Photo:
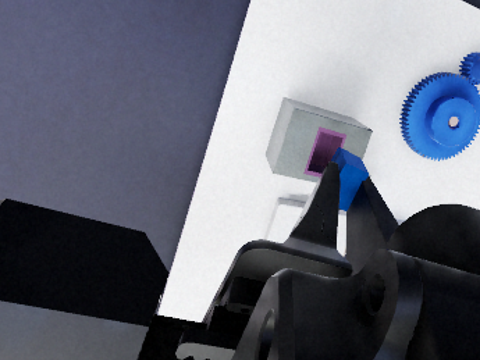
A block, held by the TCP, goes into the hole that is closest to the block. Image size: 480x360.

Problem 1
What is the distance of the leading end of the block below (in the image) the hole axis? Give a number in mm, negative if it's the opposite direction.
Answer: -1.9
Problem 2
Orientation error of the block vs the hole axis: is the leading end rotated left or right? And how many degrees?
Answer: 9° right
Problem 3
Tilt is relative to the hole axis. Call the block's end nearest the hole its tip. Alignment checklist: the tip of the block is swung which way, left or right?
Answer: right
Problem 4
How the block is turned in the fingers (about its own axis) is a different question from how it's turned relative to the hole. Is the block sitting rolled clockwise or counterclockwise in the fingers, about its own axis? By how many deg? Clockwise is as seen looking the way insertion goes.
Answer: 6° clockwise
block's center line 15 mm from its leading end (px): (342, 176)
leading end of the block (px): (337, 163)
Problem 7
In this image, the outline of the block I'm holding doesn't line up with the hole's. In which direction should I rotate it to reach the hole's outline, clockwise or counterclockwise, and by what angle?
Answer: Counterclockwise, 8°.
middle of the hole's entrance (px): (325, 154)
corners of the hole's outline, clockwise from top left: (320, 131), (343, 138), (330, 175), (307, 170)
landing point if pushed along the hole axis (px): (326, 150)
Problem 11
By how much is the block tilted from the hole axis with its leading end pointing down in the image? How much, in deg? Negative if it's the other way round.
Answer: -4
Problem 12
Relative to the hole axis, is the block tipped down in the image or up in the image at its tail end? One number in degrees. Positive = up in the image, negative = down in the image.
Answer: -4
